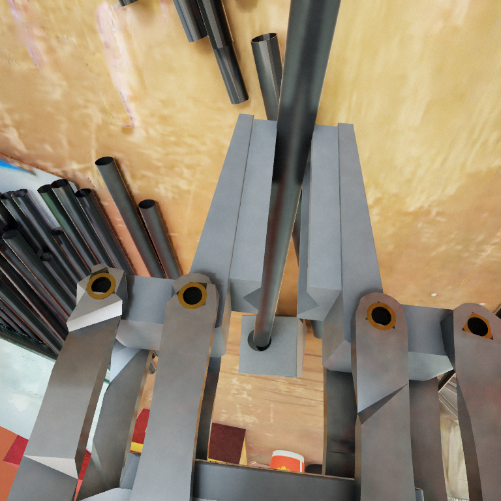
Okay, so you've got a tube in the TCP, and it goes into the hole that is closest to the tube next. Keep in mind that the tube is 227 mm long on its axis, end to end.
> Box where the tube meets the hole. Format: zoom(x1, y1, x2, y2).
zoom(210, 300, 310, 400)
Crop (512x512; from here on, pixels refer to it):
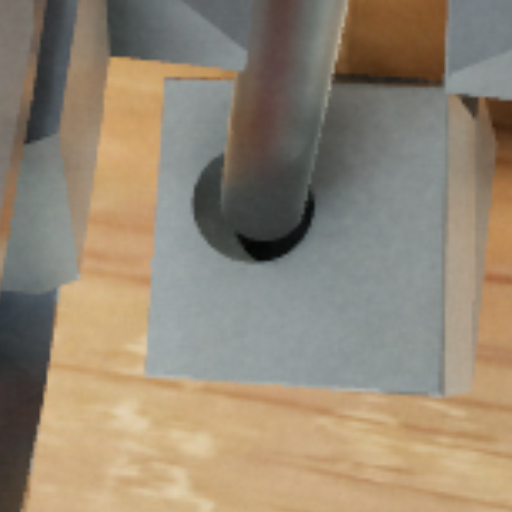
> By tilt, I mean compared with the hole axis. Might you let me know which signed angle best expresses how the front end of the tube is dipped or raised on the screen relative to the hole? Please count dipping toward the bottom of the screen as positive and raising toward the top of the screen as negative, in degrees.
+17°
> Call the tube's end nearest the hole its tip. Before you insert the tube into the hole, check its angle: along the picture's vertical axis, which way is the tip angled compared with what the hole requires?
Down
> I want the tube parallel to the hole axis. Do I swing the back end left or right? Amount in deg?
Left, 14°
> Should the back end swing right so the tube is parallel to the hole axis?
No
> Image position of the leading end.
(262, 204)
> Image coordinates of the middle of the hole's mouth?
(252, 203)
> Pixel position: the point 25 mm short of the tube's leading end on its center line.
(273, 130)
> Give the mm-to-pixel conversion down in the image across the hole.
7.4
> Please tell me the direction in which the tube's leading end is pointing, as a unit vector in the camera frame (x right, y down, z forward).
[-0.03, 0.58, 0.81]
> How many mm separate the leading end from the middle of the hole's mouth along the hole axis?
Unclear from nearly end-on: about 0 to 24 mm. A side view would help.
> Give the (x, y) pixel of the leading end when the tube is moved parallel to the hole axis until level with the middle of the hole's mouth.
(265, 206)
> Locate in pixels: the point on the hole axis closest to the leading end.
(249, 202)
